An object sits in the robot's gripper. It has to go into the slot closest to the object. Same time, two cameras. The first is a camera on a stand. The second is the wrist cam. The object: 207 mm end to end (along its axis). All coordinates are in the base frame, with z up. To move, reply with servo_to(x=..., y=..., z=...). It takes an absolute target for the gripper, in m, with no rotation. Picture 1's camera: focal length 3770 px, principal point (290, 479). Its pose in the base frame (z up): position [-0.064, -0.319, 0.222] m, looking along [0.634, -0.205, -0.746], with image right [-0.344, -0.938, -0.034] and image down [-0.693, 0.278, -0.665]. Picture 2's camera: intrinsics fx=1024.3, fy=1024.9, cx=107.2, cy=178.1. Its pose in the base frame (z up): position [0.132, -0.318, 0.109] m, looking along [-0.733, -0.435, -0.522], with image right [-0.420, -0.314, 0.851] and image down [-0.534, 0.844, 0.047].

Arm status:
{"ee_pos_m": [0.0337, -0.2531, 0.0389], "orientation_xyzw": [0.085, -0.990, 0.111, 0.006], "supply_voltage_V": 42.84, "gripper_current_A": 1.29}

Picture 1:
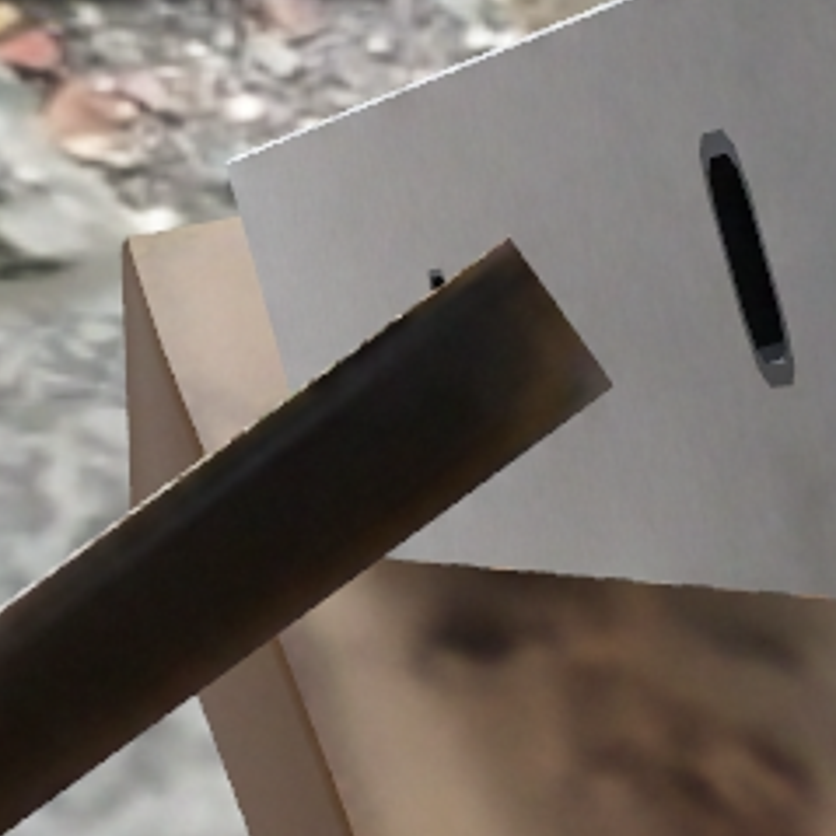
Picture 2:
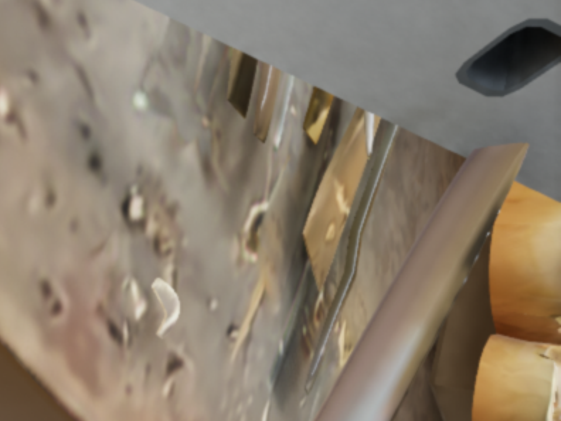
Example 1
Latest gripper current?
1.29 A
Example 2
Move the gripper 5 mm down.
servo_to(x=0.0337, y=-0.2531, z=0.0339)
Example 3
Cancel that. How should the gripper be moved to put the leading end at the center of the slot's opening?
servo_to(x=0.0337, y=-0.2629, z=0.0388)
